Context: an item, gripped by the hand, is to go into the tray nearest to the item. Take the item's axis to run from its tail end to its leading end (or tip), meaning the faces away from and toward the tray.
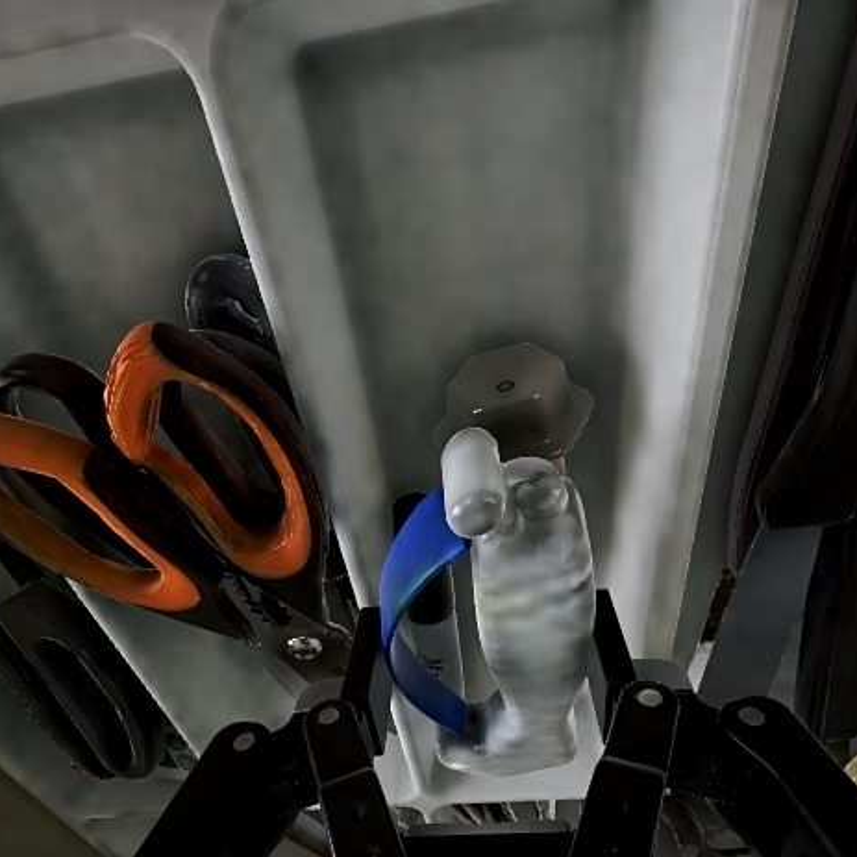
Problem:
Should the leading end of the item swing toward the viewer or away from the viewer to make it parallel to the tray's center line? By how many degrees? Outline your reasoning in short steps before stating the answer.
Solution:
Leading end at [483, 618]
20 mm back along its center line: [485, 676]
If it were straight, that would be at [485, 670]
The difference has a component of 6.9 px away from the viewer
At about 2.33 px/mm, that's 6.9 / 2.33 = 3.0 mm
Its tail end leans asin(3.0 / 20) = 9° that way, so its leading end points toward the viewer
So: 9 degrees away
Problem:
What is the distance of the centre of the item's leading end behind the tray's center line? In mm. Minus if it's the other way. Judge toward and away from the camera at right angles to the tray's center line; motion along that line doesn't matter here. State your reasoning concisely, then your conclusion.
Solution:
Leading end at [483, 618], tray at [508, 580]
Gap along the axis ≈ 12.5 mm
Pushed straight in, it lands at [481, 590]
Its miss has a component of 8.6 px away from the viewer
Scale that way ≈ 2.37 px/mm
Offset = 8.6 / 2.37 = 3.6 mm
So: 3.6
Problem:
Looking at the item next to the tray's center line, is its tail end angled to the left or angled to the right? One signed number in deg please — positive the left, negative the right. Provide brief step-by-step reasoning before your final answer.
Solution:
Leading end at [483, 618]
20 mm back along its center line: [485, 676]
If it were straight, that would be at [485, 670]
The difference has a component of 0.9 px to the left
At about 3.61 px/mm, that's 0.9 / 3.61 = 0.2 mm
Its tail end leans asin(0.2 / 20) = 1° that way, so its leading end points to the right
So: 1
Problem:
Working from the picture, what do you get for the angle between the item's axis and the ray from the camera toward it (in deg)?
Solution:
54
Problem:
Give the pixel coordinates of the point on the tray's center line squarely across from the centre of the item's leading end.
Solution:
[511, 608]
